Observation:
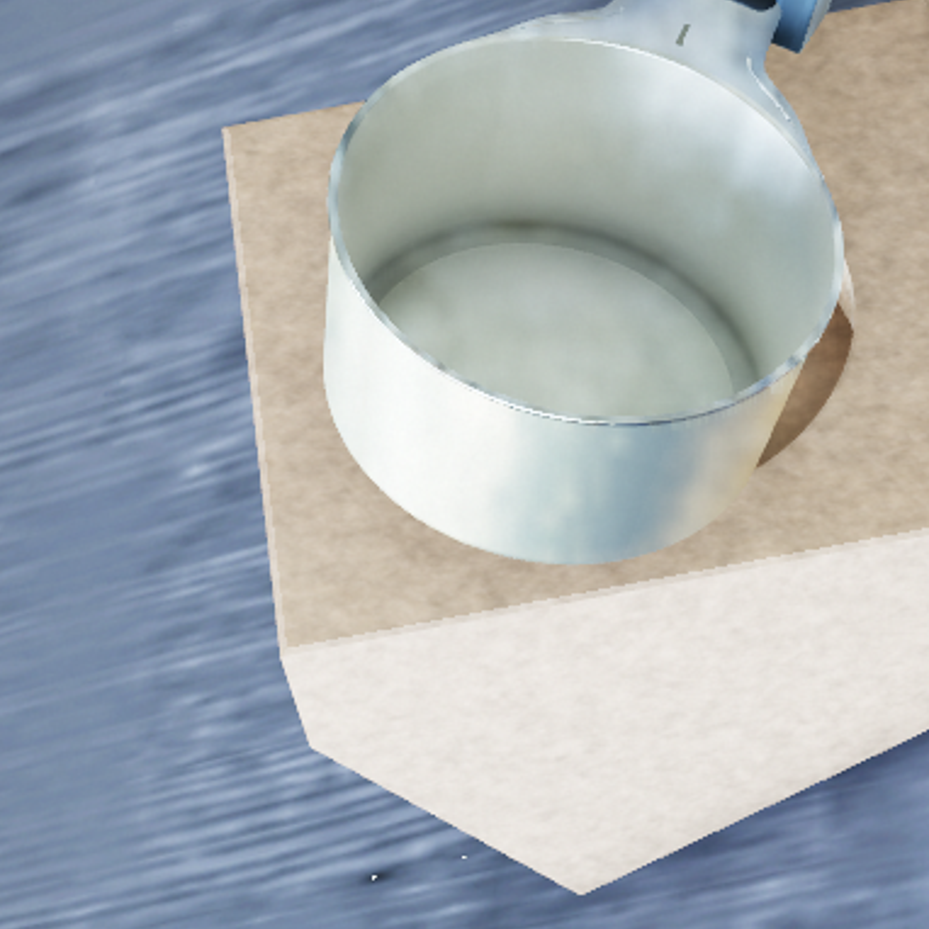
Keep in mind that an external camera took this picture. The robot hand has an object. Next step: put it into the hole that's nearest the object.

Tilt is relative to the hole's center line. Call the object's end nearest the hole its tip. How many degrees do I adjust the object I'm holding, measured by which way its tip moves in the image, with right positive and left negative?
17°
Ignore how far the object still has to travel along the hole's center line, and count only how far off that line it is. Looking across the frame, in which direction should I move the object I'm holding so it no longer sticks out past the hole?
To the right.
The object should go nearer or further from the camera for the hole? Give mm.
Further, 29.9 mm.
